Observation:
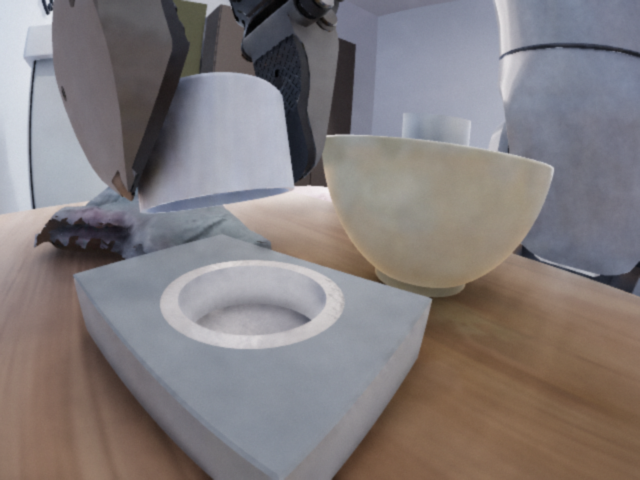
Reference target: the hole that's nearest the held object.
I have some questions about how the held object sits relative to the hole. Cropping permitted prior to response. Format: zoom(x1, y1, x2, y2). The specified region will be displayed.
zoom(10, 50, 380, 420)
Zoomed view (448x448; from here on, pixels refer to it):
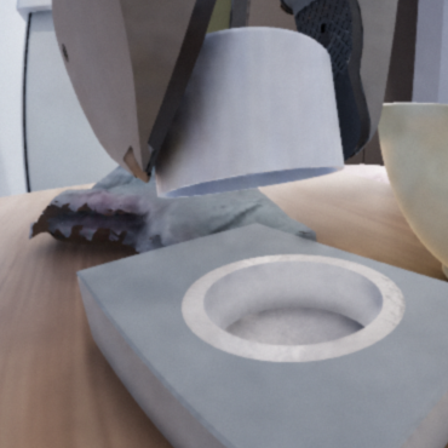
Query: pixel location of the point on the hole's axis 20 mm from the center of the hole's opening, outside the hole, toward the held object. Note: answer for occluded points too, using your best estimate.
(292, 207)
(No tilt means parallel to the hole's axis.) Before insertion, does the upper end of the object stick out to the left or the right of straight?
left
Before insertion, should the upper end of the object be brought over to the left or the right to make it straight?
right
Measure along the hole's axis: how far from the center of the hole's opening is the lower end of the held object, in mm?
26.0 mm
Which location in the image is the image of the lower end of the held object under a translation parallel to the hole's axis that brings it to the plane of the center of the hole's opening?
(256, 303)
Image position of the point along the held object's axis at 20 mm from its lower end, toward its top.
(240, 84)
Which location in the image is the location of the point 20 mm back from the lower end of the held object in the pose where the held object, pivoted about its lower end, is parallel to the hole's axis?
(253, 78)
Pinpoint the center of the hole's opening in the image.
(293, 294)
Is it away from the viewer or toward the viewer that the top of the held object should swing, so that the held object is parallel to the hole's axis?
Toward
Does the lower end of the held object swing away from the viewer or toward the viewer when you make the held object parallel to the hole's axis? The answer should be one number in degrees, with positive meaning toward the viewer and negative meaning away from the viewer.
-14
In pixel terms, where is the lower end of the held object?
(251, 182)
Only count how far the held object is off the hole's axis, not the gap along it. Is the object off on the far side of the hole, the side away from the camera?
No
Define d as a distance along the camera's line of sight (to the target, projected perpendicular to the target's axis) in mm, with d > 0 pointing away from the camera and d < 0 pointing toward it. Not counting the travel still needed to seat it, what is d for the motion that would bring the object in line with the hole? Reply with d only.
3.7
